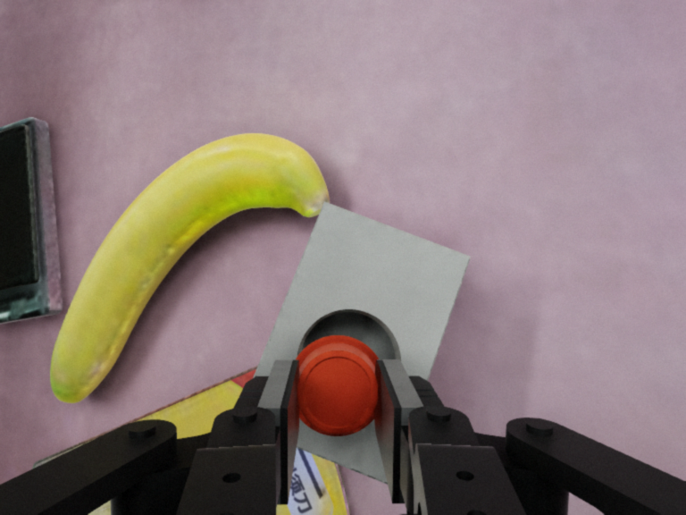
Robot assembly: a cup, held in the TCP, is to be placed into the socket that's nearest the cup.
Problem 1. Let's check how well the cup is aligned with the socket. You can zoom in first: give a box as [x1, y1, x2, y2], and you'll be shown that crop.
[210, 240, 480, 510]
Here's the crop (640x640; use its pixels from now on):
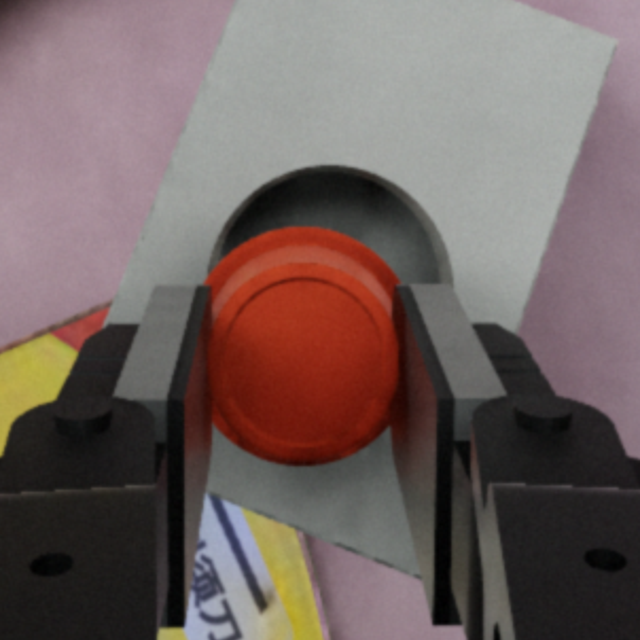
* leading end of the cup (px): (302, 343)
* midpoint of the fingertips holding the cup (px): (303, 384)
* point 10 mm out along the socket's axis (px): (331, 293)
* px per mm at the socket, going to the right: 7.2
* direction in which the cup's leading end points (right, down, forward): [-0.02, 0.19, 0.98]
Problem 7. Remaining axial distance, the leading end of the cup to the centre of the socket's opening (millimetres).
Hard to tell from nearly end-on: about 0 to 9 mm. A side view would settle it.
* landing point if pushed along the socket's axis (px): (302, 341)
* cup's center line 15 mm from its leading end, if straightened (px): (301, 355)
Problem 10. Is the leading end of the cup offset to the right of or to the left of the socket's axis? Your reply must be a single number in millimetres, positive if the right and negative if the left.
-3.8
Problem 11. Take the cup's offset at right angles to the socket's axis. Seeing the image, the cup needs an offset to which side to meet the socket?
The right
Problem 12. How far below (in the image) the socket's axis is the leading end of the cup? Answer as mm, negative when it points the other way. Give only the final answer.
+6.9
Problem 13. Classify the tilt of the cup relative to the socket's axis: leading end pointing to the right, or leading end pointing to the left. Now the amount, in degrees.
0 degrees
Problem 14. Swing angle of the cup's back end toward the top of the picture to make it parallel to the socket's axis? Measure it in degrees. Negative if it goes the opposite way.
-2
